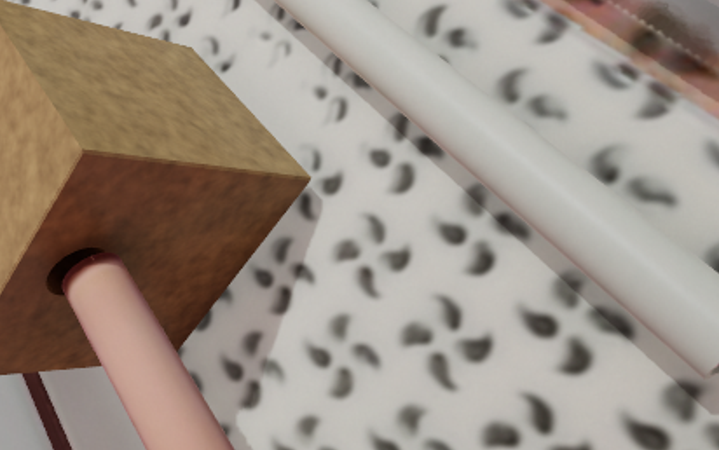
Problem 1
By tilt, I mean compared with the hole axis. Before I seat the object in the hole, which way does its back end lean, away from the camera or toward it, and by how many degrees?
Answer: Away from the camera, by 2 degrees.
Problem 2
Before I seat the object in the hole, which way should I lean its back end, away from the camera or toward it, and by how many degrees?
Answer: Toward the camera, by 2 degrees.
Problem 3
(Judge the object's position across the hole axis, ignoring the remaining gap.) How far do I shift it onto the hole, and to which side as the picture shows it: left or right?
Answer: 2.6 mm to the left
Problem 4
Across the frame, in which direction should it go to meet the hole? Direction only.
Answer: left
